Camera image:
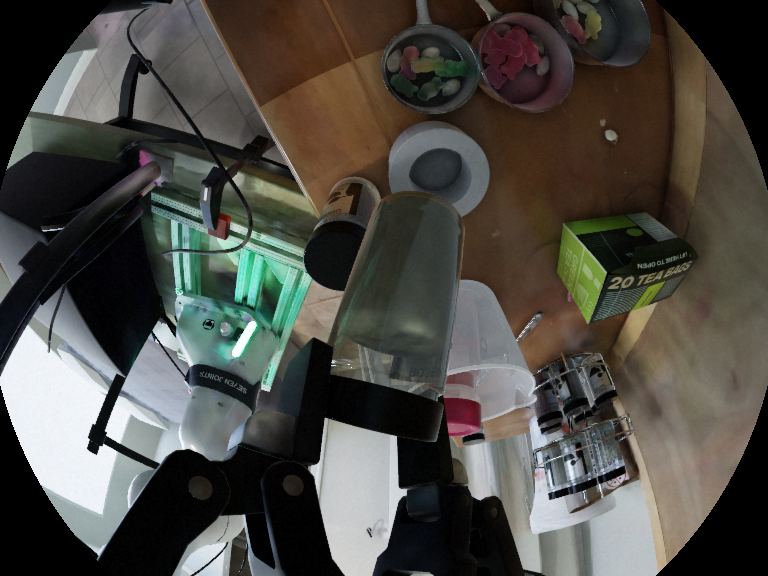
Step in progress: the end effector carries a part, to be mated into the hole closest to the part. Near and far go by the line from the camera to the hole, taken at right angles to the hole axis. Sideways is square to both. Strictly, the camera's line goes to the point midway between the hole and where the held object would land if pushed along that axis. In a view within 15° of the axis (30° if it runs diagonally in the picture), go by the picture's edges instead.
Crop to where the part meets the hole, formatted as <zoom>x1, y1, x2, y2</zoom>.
<zoom>220, 0, 680, 460</zoom>
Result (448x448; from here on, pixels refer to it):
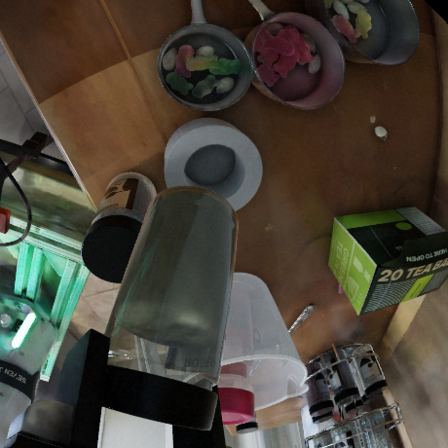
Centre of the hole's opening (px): (215, 173)
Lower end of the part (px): (192, 218)
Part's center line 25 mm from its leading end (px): (183, 260)
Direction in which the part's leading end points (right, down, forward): [0.23, -0.85, 0.48]
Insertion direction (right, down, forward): [0.01, -0.69, 0.73]
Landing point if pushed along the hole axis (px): (184, 170)
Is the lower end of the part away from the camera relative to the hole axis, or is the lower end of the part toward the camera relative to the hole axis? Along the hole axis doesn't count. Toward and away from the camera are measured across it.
Toward
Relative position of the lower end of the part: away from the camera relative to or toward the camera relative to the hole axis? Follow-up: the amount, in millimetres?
9.5 mm toward
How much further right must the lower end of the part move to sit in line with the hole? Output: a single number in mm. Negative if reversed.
20.0
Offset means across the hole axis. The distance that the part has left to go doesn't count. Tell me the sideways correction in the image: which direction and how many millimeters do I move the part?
Right, 20.0 mm
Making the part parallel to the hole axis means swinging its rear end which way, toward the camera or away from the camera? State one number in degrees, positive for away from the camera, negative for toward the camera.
-12
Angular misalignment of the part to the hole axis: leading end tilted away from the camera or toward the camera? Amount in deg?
12 deg toward
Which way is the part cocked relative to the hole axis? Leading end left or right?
Right
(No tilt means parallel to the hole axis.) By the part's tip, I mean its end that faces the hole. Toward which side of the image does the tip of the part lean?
Right
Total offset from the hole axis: 22.2 mm
